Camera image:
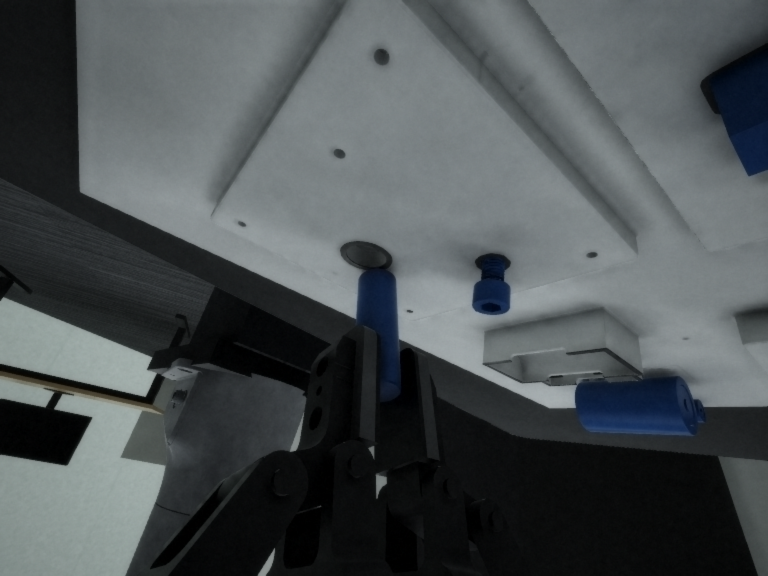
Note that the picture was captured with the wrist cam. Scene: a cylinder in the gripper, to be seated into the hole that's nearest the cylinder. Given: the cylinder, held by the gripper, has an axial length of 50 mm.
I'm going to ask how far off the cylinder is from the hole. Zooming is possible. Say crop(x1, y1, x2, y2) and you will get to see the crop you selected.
crop(300, 230, 440, 370)
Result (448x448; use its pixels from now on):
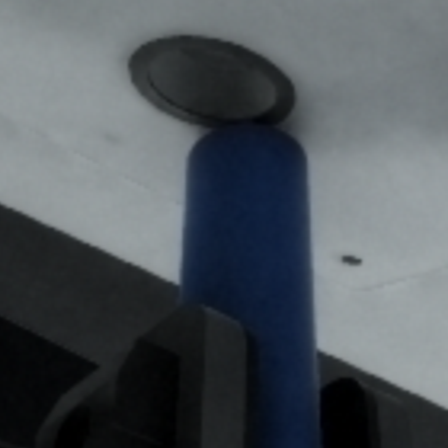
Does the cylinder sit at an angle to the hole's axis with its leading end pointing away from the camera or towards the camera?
away
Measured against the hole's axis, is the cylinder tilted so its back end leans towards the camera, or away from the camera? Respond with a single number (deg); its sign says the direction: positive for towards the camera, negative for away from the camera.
+17
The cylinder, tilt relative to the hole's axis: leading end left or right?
left
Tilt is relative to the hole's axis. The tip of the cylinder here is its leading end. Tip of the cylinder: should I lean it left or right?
Right.
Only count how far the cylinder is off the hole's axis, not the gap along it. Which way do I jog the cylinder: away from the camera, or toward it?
toward
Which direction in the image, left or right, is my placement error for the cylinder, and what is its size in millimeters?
Right, 7 mm
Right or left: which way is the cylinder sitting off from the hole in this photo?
right
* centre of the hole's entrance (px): (211, 86)
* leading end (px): (247, 163)
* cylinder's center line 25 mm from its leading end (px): (248, 317)
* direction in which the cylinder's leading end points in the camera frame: [-0.02, -0.73, 0.68]
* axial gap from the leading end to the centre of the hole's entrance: 5 mm
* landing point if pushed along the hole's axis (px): (254, 129)
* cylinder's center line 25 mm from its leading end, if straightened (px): (208, 341)
